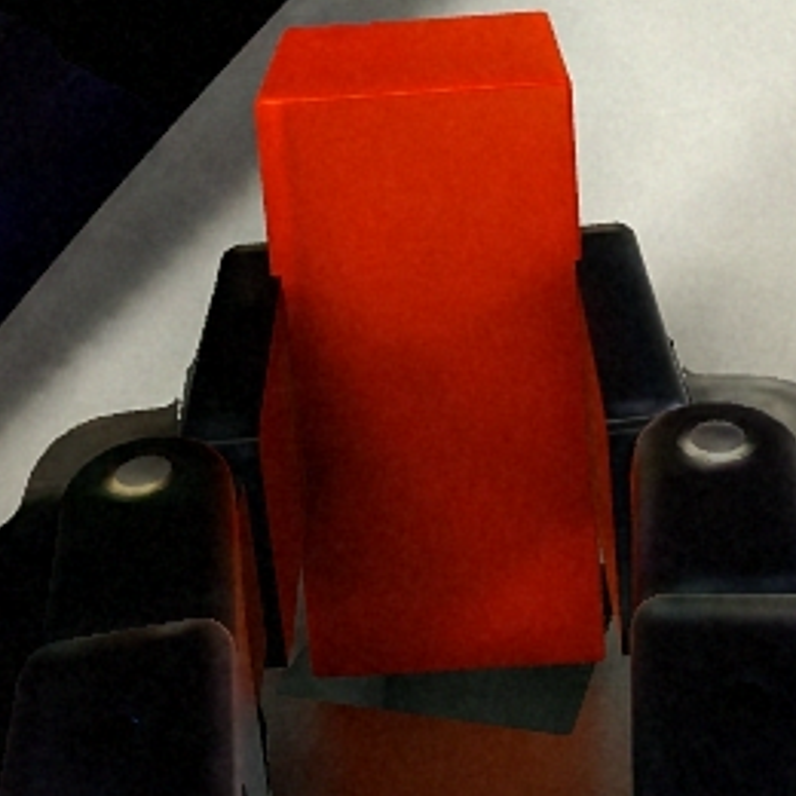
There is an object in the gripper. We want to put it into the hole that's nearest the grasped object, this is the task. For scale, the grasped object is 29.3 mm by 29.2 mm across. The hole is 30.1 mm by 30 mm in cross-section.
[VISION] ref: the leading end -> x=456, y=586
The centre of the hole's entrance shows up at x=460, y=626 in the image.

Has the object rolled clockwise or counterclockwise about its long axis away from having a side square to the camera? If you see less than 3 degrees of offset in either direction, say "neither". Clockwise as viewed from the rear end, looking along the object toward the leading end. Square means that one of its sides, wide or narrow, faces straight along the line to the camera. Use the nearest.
neither
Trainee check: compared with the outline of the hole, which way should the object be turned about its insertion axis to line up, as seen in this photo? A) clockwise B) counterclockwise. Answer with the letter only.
A
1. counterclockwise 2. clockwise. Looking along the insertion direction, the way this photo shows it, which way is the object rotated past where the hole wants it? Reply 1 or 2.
1
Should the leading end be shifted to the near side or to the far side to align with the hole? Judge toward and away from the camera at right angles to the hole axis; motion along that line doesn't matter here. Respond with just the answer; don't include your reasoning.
Near side
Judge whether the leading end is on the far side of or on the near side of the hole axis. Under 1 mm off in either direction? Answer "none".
Far side
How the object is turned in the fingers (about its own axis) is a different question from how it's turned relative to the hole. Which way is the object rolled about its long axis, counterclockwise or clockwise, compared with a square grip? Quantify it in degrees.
0.7 degrees clockwise
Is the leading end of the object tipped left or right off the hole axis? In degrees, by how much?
0.6 degrees right
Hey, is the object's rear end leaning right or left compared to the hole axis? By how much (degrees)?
0.6 degrees left
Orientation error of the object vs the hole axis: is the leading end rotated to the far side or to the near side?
Far side
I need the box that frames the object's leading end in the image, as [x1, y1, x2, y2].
[311, 505, 607, 682]
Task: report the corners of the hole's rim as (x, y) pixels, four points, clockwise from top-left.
x=373, y=539, x=628, y=566, x=571, y=736, x=271, y=693
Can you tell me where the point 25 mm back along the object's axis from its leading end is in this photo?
x=439, y=369
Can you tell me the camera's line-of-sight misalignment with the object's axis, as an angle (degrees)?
57.1
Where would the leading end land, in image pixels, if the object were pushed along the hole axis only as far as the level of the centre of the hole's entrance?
x=457, y=600
